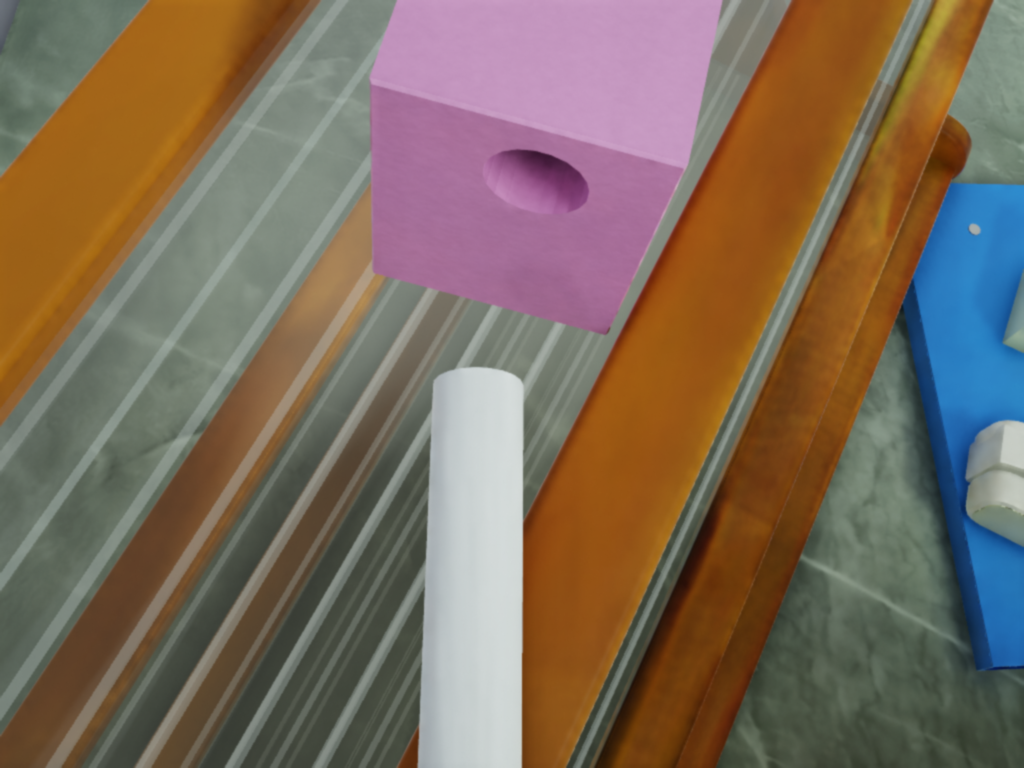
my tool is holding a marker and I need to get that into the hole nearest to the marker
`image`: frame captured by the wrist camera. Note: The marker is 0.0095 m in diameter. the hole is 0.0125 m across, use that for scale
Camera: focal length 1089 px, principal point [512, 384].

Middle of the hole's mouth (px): [535, 183]
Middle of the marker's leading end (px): [478, 385]
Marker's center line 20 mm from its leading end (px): [474, 571]
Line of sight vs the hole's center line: 57 degrees
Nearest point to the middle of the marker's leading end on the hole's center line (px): [480, 385]
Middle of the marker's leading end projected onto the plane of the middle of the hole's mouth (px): [533, 183]
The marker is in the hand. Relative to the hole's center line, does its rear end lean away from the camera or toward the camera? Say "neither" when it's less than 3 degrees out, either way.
neither
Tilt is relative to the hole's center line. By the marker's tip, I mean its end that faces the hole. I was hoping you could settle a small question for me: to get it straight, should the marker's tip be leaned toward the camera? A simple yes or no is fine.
Yes
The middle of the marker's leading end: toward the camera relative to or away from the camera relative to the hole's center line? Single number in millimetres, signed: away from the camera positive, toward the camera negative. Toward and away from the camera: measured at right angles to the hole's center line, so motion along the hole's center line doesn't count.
0.1
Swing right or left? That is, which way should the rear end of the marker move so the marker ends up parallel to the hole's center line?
Left
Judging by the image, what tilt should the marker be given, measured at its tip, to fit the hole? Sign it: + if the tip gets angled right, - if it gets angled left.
13°
